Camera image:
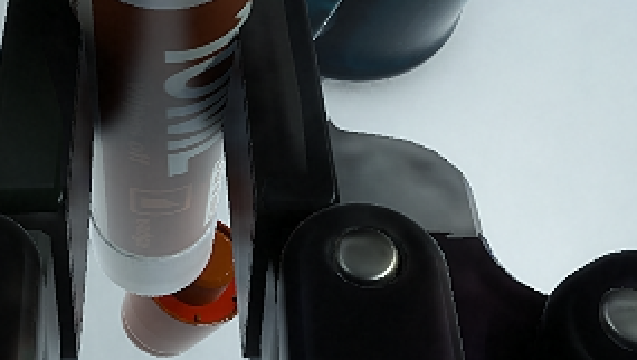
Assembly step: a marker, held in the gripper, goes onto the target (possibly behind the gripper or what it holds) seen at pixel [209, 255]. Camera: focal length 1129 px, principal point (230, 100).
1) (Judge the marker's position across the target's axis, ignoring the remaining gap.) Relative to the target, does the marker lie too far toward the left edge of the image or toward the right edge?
It lies too far toward the left edge.
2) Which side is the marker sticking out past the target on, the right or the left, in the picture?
left
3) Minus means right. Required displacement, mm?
-9.7 mm
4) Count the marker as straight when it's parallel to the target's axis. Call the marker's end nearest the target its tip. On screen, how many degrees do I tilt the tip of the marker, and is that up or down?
5°, down
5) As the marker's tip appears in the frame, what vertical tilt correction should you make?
Tip tilted down
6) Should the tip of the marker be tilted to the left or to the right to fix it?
The tip should be tilted to the left.
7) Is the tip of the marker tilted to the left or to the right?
The tip is tilted to the right.
